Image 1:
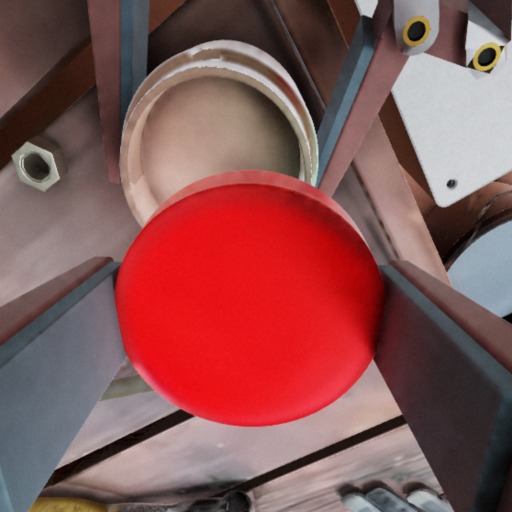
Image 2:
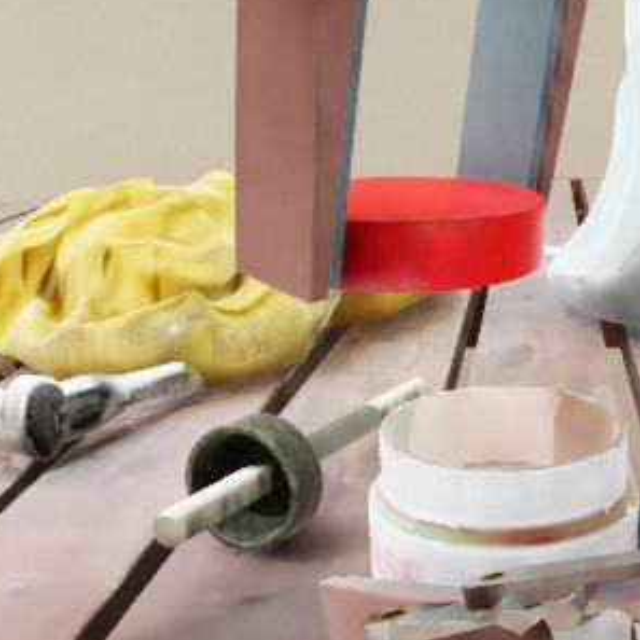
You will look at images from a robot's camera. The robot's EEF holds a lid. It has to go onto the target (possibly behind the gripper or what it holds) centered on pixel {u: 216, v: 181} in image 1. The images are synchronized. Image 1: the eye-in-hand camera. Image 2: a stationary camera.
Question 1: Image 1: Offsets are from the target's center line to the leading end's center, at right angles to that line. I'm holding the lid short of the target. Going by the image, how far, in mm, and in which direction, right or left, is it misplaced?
12.2 mm, right

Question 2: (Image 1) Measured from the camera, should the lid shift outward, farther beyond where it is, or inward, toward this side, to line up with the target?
Inward

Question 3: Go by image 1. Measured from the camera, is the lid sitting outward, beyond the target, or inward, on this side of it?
Outward

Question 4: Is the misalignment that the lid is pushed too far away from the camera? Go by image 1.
Yes

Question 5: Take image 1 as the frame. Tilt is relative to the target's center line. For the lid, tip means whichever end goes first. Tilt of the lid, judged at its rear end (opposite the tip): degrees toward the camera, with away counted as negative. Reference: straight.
2.7°
